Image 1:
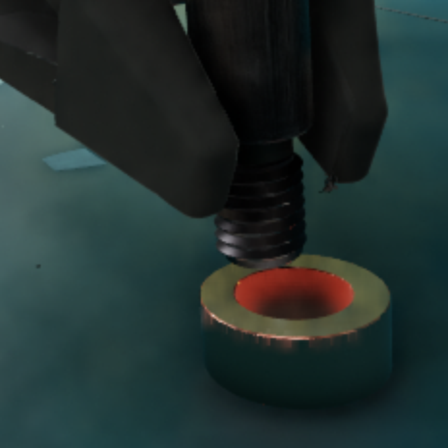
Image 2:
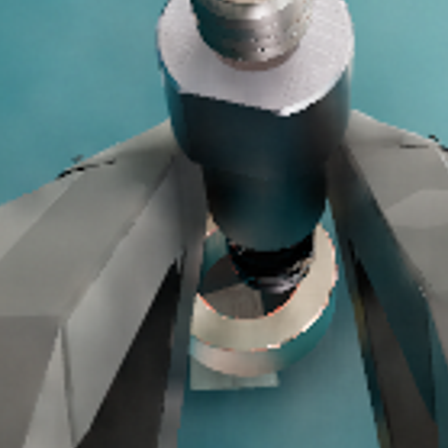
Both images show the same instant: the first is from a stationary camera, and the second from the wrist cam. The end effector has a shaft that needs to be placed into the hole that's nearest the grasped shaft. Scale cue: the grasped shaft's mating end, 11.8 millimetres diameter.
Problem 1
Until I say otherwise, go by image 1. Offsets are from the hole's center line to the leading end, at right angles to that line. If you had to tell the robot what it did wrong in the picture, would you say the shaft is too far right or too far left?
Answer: I'd say it's too far left.
